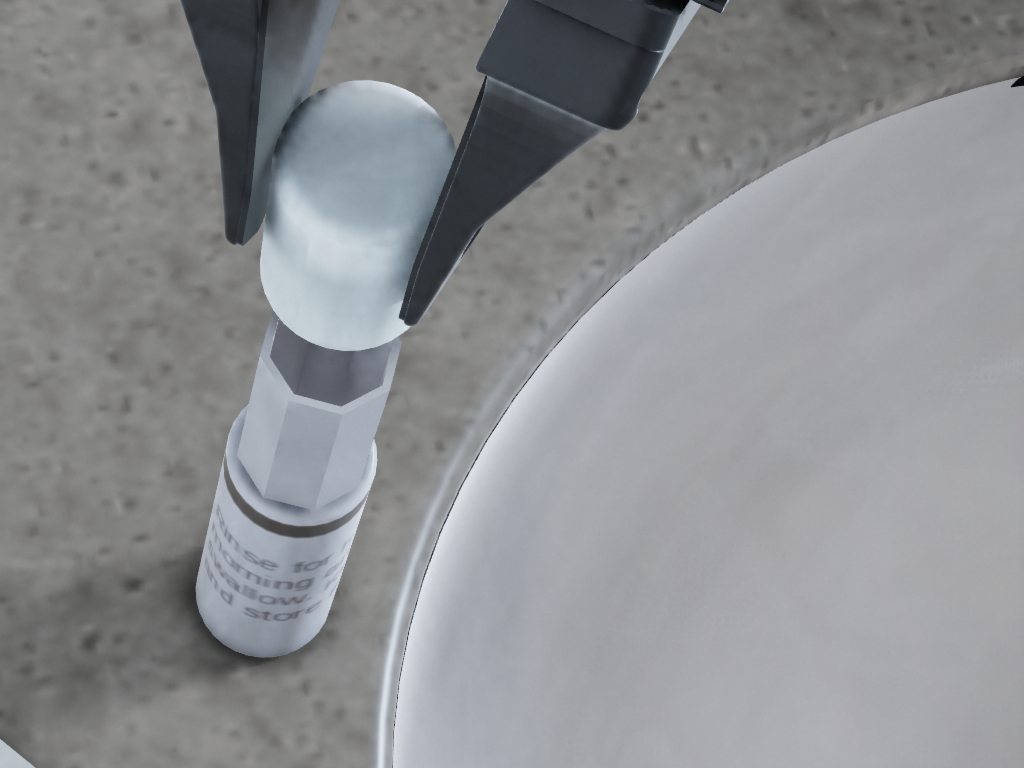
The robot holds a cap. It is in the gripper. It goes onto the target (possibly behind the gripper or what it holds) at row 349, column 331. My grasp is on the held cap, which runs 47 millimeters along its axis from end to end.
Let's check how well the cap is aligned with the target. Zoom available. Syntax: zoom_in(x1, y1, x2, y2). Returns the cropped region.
zoom_in(70, 60, 550, 540)
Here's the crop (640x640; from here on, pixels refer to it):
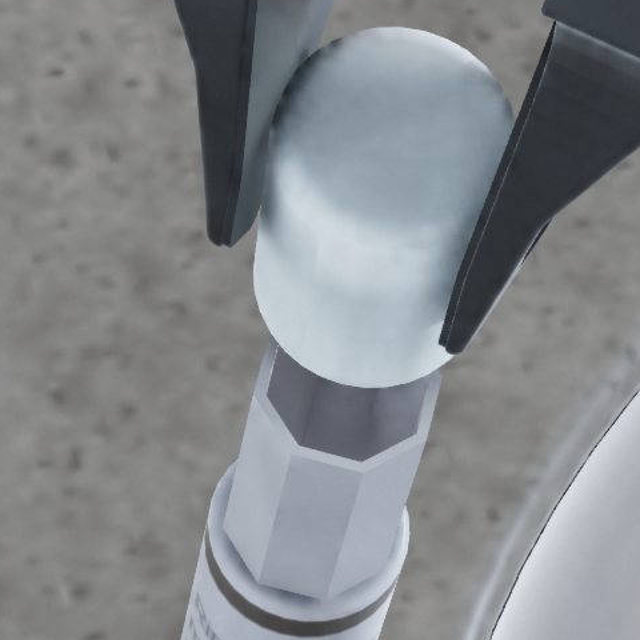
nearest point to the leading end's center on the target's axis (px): x=352, y=370

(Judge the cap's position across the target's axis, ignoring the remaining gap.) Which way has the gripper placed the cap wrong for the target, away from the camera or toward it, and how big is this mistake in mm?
Away from the camera, 12.4 mm.
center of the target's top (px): x=348, y=385
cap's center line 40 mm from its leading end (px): x=392, y=155
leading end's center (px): x=368, y=286
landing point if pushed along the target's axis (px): x=364, y=301

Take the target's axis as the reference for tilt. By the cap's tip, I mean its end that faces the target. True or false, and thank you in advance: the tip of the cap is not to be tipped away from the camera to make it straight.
True

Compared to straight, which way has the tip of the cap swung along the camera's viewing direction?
Away from the camera
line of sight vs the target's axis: 26°

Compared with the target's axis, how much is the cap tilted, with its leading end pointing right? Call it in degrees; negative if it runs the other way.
2
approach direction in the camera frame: [-0.17, 0.41, 0.90]
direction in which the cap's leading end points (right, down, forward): [-0.12, 0.36, 0.93]
